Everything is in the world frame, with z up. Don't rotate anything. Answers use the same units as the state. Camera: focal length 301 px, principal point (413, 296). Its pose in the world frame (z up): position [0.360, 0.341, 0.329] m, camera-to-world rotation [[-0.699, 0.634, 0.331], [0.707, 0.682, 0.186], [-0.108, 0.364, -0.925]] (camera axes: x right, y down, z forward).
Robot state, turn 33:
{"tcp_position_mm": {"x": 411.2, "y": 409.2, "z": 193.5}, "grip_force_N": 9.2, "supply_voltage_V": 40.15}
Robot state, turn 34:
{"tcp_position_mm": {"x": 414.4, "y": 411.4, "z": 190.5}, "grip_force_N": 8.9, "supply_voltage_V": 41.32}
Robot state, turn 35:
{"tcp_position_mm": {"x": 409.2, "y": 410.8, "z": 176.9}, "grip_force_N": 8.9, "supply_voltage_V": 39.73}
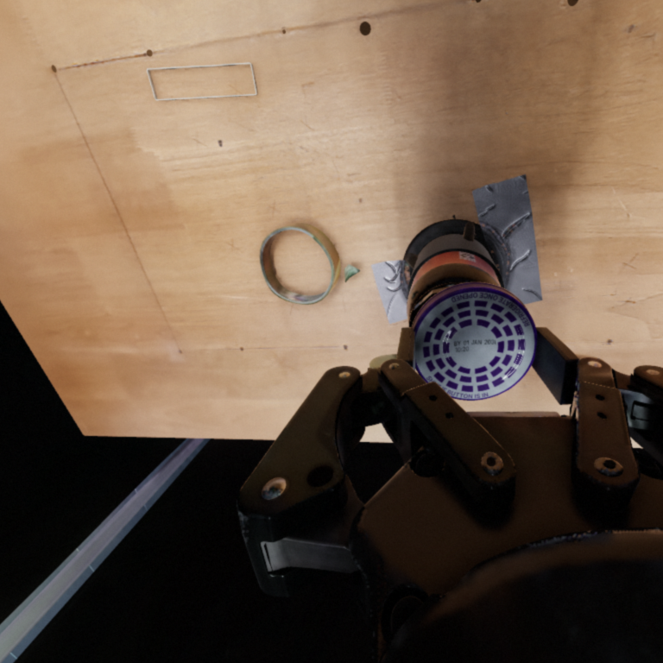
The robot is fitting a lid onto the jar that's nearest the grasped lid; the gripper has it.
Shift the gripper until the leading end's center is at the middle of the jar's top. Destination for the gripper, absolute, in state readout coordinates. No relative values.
{"x": 419.4, "y": 410.8, "z": 156.5}
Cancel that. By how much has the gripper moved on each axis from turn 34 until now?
{"x": -5.2, "y": -0.6, "z": -13.6}
